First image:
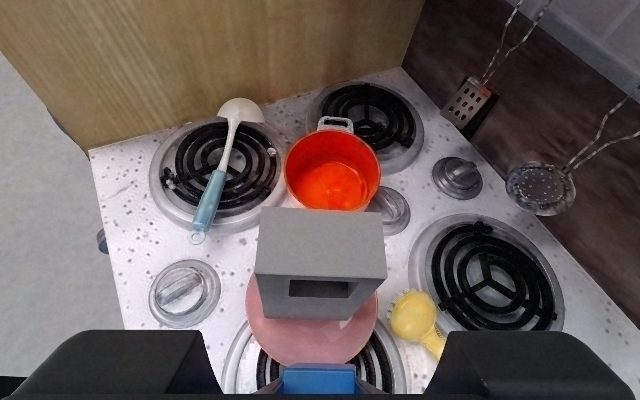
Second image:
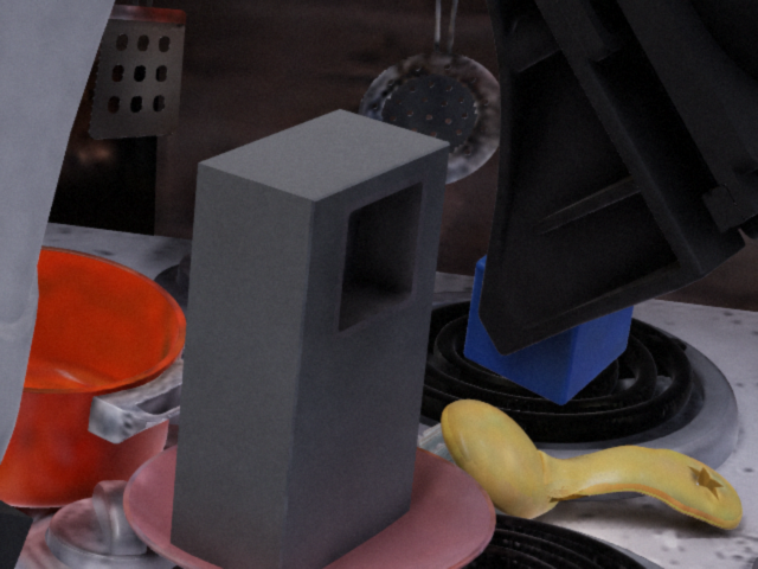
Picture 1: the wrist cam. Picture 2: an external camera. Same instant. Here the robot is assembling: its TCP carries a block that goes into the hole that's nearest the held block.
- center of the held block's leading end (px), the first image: (321, 365)
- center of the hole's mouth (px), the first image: (321, 289)
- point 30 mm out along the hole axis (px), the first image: (321, 354)
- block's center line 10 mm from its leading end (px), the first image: (321, 391)
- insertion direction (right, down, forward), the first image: [0.01, -0.86, 0.51]
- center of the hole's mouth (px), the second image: (381, 256)
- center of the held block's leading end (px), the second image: (501, 282)
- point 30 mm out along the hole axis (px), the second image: (482, 290)
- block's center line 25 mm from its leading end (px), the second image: (588, 324)
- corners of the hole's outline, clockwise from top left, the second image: (349, 212), (423, 180), (410, 297), (337, 333)
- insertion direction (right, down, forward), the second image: [-0.83, -0.28, 0.49]
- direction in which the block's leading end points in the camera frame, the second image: [-0.81, -0.41, 0.42]
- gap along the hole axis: 35.0 mm
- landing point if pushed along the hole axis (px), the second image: (382, 242)
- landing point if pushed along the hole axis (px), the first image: (322, 287)

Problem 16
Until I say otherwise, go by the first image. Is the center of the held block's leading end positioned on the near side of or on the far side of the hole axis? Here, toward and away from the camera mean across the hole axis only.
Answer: near side

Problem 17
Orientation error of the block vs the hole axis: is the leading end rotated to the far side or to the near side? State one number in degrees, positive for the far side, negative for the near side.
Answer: -8

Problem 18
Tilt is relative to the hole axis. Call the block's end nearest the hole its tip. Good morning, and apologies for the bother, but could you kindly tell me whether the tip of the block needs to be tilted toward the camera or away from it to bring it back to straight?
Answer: Away

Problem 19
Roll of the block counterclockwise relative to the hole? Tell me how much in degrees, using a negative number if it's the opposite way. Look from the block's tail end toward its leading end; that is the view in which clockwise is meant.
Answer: 12
